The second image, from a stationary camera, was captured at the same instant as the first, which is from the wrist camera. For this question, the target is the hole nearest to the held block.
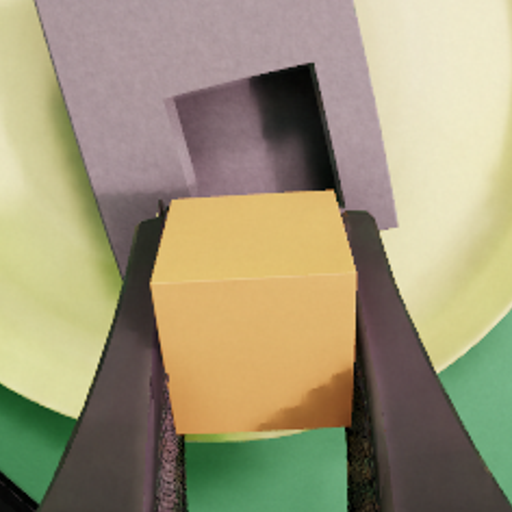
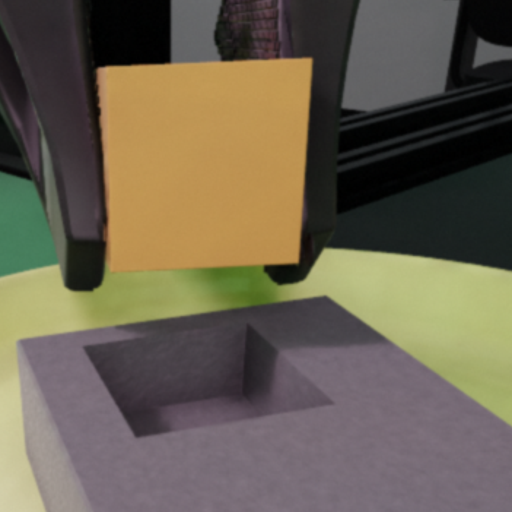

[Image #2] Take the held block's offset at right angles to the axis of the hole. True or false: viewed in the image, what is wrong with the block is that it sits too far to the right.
False
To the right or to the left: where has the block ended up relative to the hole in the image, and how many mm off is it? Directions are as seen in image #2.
To the left, 2 mm
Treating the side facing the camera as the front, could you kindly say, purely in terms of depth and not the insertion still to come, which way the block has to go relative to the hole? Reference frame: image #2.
Toward the front
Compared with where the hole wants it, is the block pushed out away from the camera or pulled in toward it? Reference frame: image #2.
Pushed out
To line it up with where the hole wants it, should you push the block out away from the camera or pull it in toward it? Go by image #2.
Pull in
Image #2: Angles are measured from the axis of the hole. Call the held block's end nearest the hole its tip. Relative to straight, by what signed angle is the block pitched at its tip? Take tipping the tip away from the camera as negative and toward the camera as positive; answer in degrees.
+7.4°
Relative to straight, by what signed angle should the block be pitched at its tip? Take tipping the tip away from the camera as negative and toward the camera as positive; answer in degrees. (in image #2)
-7.4°
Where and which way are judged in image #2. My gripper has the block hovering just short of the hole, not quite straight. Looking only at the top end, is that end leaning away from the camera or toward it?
Away from the camera.
